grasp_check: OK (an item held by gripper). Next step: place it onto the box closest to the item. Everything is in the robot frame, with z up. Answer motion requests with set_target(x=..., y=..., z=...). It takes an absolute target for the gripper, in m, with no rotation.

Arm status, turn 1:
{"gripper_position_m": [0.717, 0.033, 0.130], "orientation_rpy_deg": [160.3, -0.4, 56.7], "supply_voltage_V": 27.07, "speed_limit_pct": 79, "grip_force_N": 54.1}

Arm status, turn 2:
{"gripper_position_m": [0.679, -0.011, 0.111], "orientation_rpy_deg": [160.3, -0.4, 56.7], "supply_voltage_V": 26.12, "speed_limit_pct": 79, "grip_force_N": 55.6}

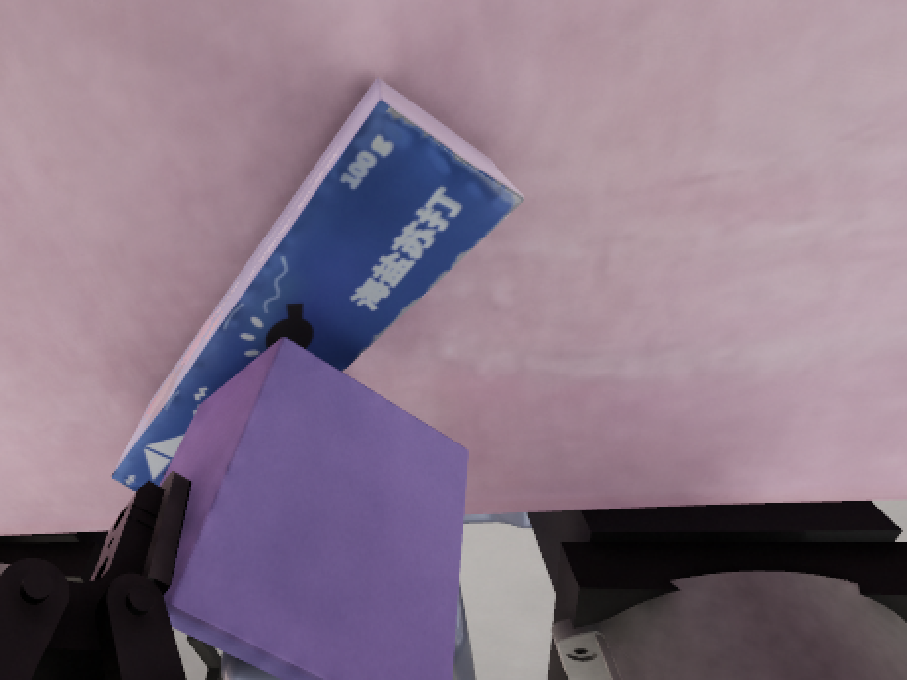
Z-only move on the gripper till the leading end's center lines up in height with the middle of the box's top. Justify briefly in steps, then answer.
Now at [0.679, -0.011, 0.111]
Move by [0.000, 0.000, -0.016]
x: 0.679 + 0.000 = 0.679
y: -0.011 + 0.000 = -0.011
z: 0.111 - 0.016 = 0.095
=> set_target(x=0.679, y=-0.011, z=0.095)
